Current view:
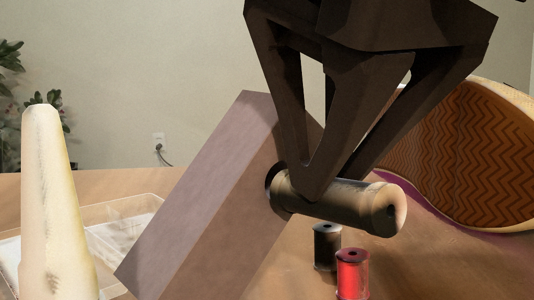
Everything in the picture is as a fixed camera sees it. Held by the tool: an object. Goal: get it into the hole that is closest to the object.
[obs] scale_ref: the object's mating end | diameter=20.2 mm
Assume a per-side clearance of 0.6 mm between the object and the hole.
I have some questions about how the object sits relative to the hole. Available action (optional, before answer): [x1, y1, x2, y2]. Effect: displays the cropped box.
[210, 110, 400, 300]
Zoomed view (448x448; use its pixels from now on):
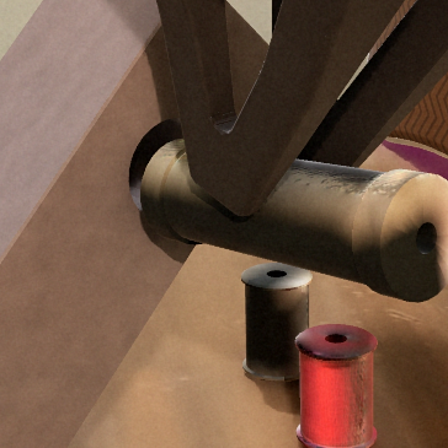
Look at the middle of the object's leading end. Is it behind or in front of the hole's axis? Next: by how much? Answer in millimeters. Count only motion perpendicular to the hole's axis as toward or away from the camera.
in front, 1 mm
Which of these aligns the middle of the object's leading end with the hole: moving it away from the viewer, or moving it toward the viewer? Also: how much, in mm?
away, 1 mm
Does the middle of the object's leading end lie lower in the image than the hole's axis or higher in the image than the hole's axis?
lower
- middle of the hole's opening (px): x=172, y=169
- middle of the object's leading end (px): x=179, y=188
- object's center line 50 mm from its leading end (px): x=369, y=227
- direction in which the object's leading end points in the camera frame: [-0.60, -0.07, 0.80]
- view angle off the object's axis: 40 degrees
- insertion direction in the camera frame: [-0.57, -0.16, 0.80]
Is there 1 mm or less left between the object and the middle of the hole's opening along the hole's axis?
no
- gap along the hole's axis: 6 mm
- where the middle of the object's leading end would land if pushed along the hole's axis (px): x=162, y=182
